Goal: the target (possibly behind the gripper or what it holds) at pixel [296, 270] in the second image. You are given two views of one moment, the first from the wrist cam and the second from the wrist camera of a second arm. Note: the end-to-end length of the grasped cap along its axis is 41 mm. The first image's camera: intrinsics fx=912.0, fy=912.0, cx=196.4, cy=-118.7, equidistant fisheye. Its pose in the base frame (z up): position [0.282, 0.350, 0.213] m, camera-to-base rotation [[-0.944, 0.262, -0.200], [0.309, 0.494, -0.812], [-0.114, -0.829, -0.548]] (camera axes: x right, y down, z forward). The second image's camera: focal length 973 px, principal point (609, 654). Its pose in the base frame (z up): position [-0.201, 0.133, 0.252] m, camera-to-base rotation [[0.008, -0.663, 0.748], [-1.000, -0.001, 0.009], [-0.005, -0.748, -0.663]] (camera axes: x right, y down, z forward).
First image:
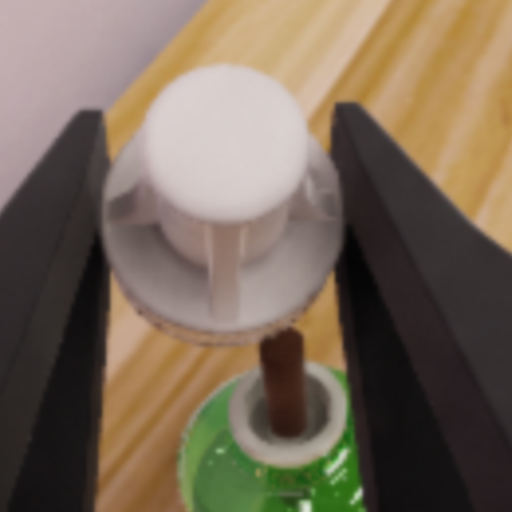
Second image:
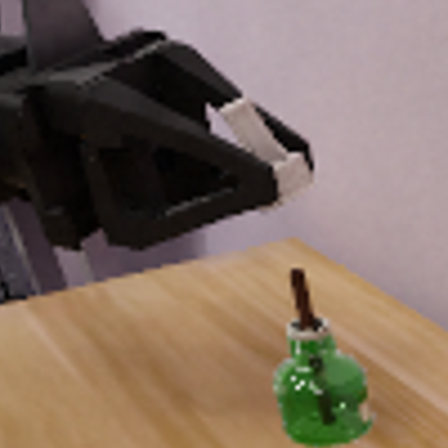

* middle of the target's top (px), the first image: (280, 343)
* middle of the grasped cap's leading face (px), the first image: (221, 235)
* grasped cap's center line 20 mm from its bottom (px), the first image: (222, 197)
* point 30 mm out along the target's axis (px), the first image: (270, 239)
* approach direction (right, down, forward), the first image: [0.11, 0.83, 0.55]
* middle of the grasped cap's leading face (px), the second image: (289, 197)
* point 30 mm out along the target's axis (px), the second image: (281, 204)
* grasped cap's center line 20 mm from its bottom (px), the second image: (263, 152)
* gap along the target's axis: 31.2 mm
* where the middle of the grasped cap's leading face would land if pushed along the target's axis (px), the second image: (303, 266)
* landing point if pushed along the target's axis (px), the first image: (240, 344)
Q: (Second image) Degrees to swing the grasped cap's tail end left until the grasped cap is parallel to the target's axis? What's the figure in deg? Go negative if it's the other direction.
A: -21
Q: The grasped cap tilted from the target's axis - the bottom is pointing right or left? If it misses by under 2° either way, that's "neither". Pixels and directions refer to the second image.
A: right
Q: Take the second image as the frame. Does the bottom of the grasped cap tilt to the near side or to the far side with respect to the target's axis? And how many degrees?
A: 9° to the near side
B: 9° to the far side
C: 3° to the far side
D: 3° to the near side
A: A
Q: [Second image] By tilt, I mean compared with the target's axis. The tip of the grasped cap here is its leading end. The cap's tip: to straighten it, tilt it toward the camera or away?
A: Away, by 9°.
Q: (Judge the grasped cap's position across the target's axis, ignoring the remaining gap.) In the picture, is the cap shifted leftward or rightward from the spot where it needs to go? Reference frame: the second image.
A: It's shifted rightward.
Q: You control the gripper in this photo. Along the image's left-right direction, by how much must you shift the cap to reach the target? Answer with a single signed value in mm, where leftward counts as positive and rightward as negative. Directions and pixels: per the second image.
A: +3.9 mm
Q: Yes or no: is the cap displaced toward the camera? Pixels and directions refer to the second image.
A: No
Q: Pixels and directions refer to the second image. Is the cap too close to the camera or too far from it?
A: Too far
